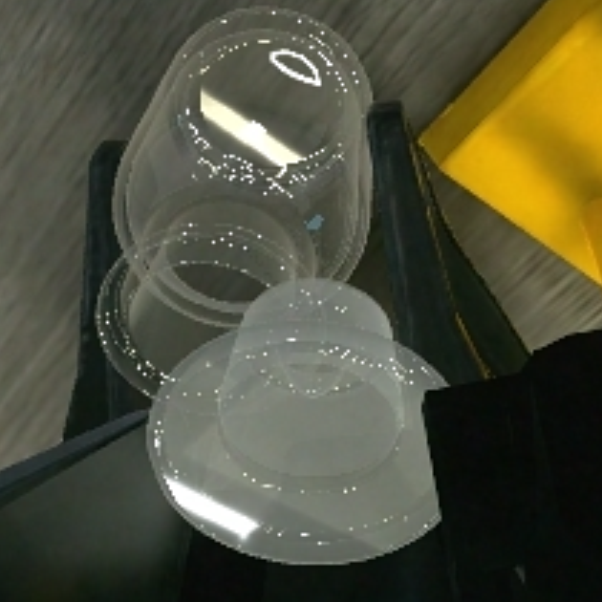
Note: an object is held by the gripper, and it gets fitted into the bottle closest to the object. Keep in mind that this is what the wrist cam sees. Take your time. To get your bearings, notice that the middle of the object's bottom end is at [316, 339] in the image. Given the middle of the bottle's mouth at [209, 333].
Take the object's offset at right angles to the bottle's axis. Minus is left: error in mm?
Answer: 14.9 mm
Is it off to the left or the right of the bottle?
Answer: right
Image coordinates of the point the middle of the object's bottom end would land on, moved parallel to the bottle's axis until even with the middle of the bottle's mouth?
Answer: [316, 331]
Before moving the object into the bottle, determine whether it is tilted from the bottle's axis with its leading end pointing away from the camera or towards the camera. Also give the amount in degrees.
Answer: Towards, 1 degree
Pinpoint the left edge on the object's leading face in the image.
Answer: [239, 326]
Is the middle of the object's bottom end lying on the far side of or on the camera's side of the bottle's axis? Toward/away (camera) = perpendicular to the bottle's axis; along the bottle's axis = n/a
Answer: Camera's side
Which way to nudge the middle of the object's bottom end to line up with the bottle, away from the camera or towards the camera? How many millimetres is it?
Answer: Away, 3.8 mm
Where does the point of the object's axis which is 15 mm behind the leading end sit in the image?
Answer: [310, 418]
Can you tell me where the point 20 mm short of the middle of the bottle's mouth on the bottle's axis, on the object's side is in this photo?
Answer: [182, 437]
